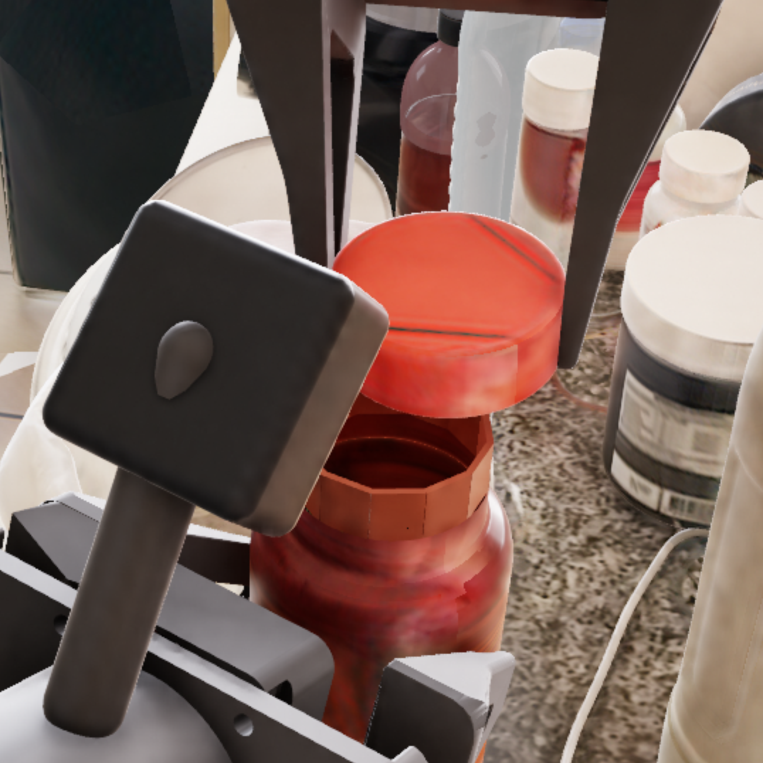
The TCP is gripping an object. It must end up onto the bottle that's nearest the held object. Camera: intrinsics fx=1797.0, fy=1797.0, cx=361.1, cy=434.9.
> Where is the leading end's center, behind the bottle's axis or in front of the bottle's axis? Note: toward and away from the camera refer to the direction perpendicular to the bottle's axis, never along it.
Behind

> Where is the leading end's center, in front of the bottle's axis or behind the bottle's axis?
Behind

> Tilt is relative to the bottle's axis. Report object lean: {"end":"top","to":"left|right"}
{"end":"top","to":"left"}

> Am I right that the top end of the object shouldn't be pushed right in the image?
No

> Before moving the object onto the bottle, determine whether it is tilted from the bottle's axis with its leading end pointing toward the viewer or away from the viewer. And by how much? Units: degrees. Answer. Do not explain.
1° away

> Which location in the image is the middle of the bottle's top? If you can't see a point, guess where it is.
(391, 424)

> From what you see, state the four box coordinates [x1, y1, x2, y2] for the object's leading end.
[328, 271, 562, 421]

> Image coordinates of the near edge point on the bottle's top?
(385, 493)

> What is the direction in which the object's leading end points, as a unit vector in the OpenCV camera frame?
[0.01, 0.74, 0.67]

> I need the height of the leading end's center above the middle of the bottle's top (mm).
13.4

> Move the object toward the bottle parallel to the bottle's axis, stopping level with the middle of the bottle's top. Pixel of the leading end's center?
(441, 394)
